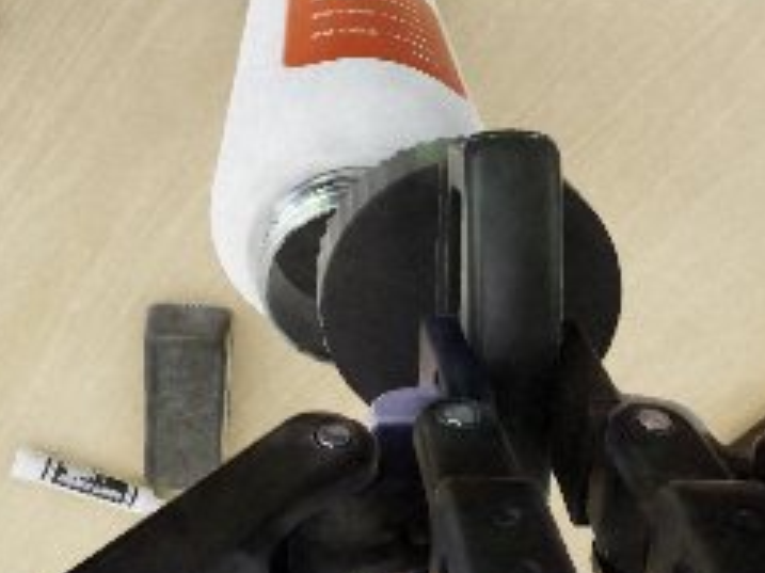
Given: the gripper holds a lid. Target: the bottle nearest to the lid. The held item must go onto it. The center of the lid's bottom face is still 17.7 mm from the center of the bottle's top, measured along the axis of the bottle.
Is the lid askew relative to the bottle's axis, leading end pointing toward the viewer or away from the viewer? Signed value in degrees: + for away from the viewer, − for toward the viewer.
13.5
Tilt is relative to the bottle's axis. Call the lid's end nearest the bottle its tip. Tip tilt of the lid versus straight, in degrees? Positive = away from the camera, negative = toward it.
+13.5°
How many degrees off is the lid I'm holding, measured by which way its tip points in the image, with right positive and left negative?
-2.5°
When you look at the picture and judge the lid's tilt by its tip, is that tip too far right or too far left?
The tip is too far left.
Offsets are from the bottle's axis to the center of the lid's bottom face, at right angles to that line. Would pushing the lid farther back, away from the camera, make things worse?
No
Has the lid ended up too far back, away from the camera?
No
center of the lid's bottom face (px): (456, 271)
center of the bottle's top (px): (364, 290)
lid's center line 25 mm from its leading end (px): (474, 313)
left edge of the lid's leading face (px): (318, 294)
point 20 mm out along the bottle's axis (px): (367, 337)
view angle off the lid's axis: 22.9 degrees
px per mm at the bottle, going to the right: 3.7
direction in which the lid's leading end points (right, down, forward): [-0.02, -0.29, 0.96]
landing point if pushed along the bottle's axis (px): (447, 233)
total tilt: 13.7 degrees
